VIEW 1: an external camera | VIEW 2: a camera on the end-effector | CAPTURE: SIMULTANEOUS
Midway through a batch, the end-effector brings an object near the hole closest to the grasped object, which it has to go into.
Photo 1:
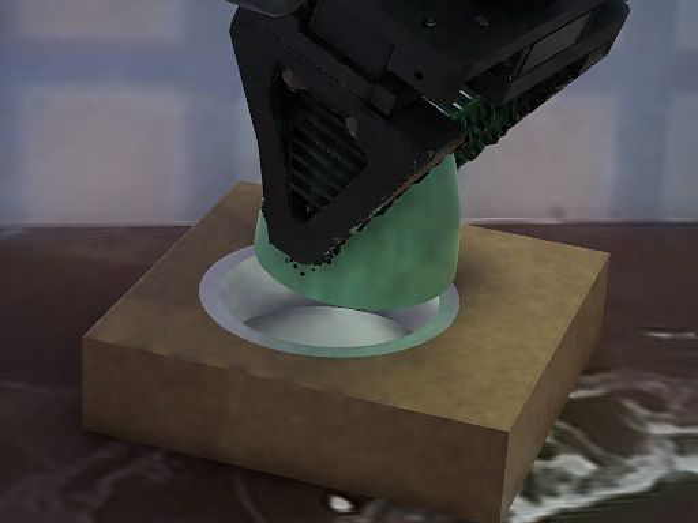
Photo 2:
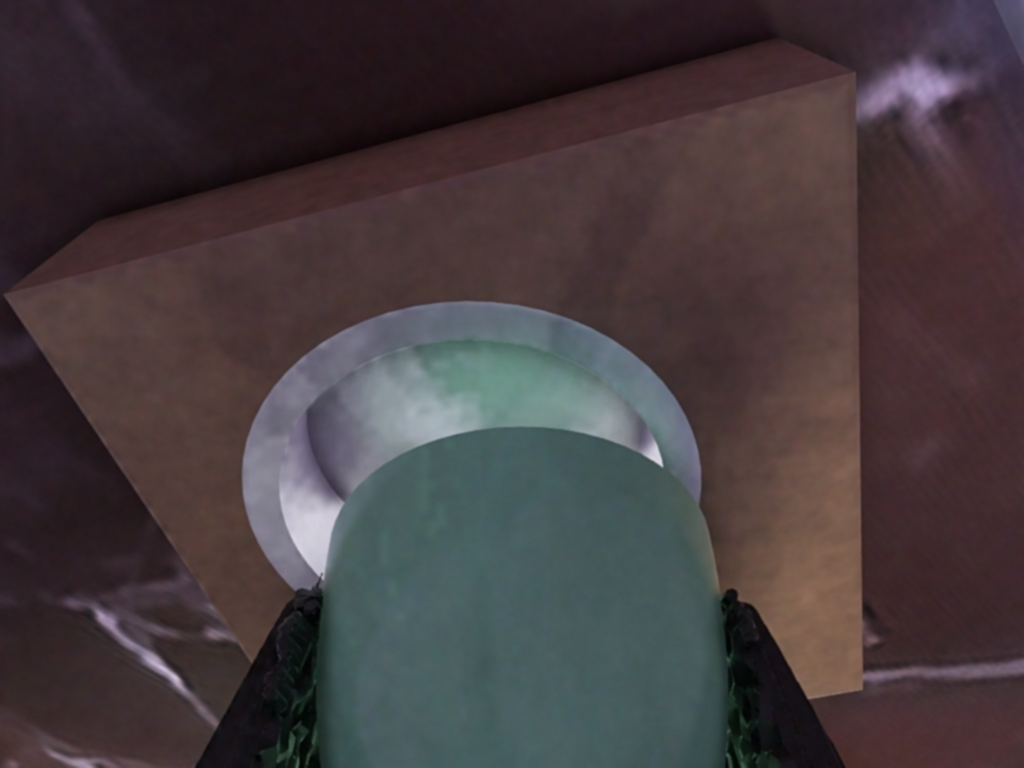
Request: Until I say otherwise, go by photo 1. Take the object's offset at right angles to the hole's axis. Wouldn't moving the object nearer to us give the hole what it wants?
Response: Yes
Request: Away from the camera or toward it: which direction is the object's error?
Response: Away from the camera.
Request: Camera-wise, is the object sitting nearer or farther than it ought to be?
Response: farther
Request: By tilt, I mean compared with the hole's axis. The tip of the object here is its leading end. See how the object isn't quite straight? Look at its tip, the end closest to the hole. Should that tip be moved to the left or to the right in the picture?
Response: Right
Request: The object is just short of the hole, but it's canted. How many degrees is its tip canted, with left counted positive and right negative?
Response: +4°
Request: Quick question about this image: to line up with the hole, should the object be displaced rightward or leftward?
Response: It should be displaced leftward.
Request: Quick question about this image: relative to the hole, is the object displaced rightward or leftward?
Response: It's displaced rightward.
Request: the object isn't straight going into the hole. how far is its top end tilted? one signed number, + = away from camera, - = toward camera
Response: -4°
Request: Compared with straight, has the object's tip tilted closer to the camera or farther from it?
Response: Farther from the camera.
